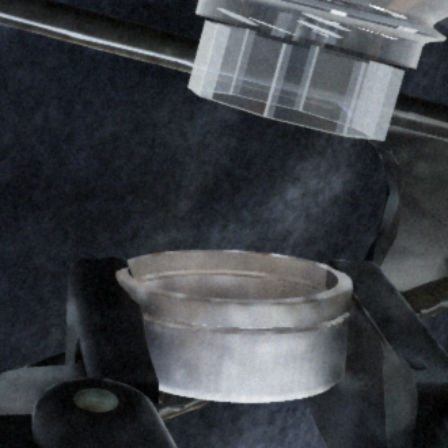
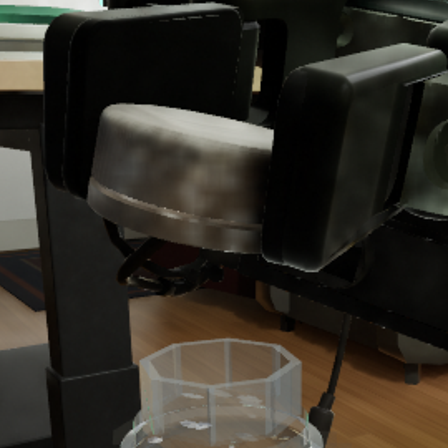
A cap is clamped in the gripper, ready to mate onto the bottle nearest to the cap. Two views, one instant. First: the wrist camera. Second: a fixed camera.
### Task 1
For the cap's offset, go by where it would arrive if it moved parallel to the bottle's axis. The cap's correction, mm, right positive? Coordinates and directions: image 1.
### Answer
0.9 mm
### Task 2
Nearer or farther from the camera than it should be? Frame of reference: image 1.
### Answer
farther
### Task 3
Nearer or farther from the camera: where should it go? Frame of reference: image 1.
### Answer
nearer
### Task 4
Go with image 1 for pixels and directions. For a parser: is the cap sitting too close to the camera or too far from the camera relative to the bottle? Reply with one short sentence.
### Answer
It is too far from the camera.
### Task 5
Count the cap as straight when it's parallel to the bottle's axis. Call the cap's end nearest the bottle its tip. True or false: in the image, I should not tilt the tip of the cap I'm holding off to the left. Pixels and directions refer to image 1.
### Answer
True
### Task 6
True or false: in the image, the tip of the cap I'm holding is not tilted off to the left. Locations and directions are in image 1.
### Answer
False
